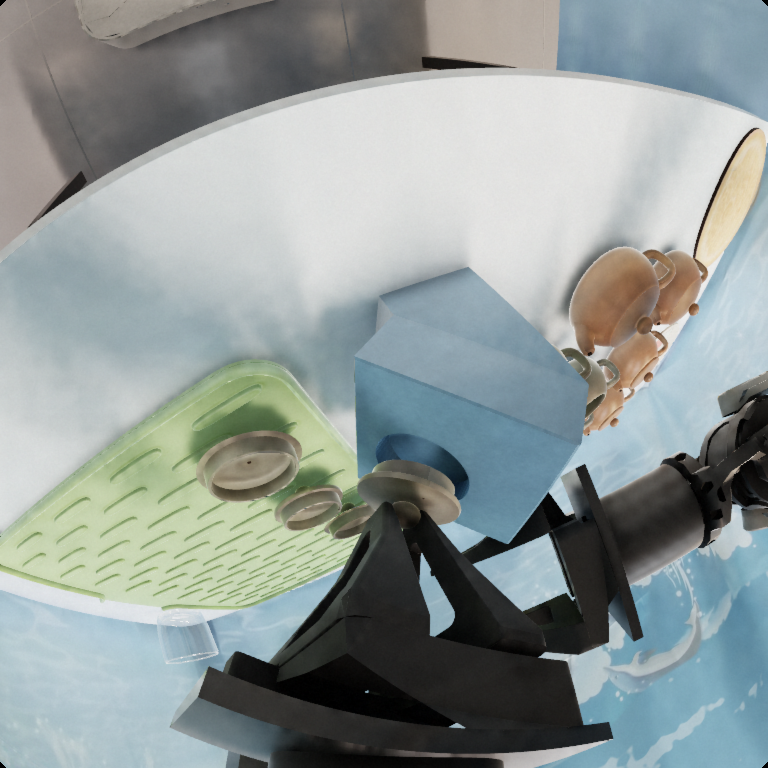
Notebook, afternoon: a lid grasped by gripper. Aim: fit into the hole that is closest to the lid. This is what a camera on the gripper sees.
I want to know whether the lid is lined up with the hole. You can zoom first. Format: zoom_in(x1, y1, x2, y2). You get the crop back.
zoom_in(330, 390, 490, 550)
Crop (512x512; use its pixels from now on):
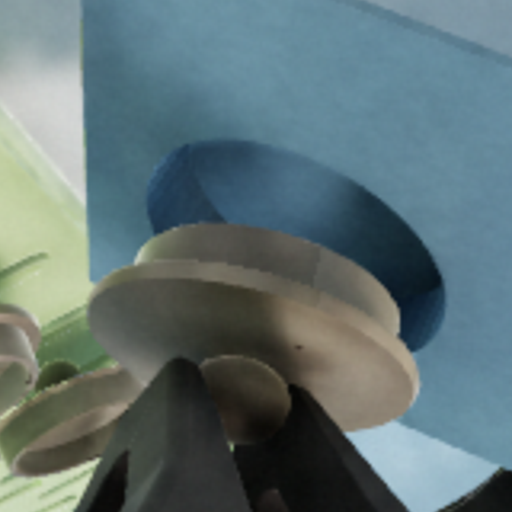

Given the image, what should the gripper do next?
Tilt the lid's tail end 12.2° to the left and 3.7° nearer to the camera, pivoting on its leading end. Then slide it straight in.
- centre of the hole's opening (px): (290, 259)
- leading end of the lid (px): (267, 294)
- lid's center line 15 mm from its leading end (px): (238, 394)
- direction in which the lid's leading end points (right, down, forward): [0.29, -0.72, 0.63]
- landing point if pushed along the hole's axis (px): (289, 257)
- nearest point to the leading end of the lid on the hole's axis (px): (269, 297)
